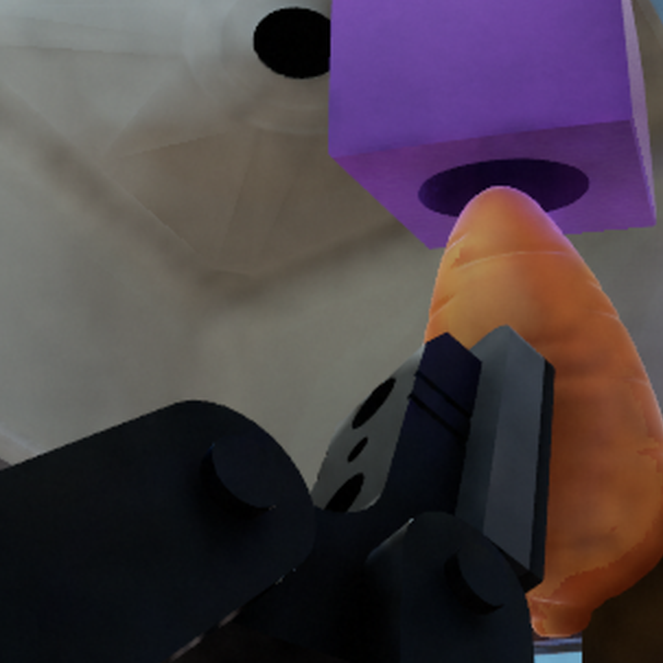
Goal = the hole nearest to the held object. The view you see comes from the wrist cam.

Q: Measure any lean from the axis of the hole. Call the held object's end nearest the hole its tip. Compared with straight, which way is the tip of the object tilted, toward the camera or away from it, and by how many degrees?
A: Away from the camera, 7°

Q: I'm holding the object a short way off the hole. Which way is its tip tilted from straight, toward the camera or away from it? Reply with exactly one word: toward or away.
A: away

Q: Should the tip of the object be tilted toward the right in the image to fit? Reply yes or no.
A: yes

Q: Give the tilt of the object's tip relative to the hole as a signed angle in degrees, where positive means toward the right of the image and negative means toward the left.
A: -6°

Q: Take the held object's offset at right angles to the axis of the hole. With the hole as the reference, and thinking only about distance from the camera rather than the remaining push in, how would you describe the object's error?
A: Closer to the camera than the target

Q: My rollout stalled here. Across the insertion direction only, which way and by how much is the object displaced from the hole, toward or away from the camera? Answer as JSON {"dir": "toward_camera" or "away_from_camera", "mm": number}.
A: {"dir": "toward_camera", "mm": 18}

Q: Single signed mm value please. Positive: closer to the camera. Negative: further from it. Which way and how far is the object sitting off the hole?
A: 18

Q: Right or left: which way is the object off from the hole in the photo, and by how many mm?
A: Left, 1 mm
